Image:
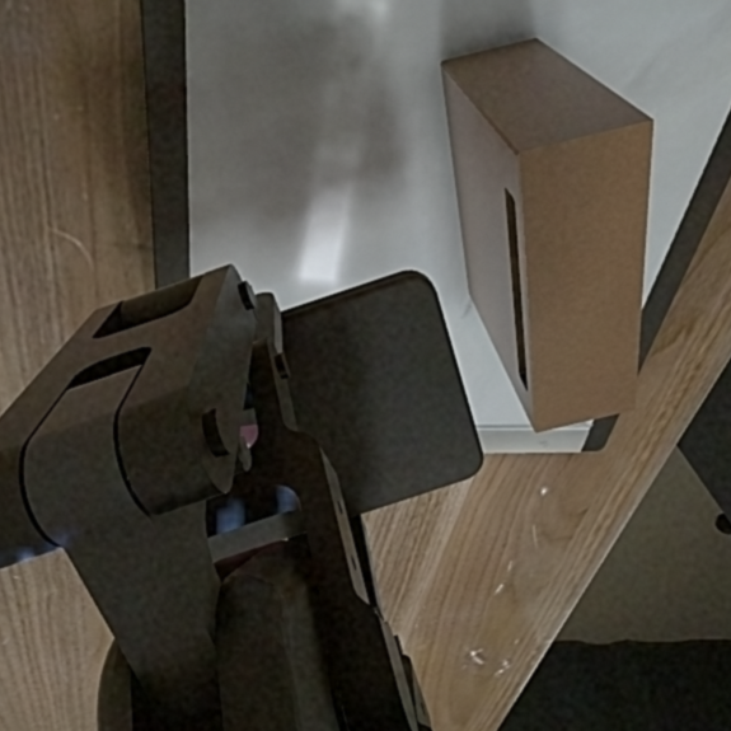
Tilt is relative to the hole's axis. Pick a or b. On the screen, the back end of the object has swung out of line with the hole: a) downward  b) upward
a
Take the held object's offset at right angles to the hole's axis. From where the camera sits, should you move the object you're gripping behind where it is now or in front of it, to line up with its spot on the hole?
Behind
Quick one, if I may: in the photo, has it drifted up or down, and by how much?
Down, 16.1 mm
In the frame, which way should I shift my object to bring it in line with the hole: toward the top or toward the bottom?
top
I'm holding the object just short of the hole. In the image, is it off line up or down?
down
